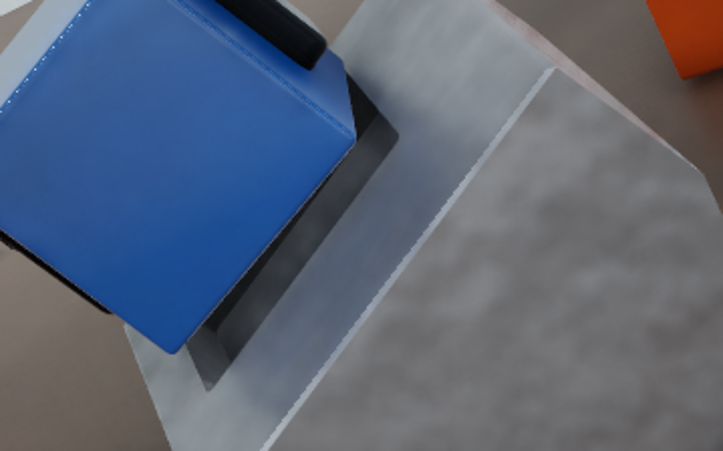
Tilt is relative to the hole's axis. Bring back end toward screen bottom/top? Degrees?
Toward screen bottom, 3°
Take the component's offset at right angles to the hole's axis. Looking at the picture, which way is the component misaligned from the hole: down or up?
Up
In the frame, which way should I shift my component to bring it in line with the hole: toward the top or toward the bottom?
bottom
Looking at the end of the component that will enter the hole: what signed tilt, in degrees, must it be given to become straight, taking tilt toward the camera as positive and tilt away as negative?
-5°
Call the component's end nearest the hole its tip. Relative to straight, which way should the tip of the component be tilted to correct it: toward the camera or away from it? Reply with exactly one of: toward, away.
away
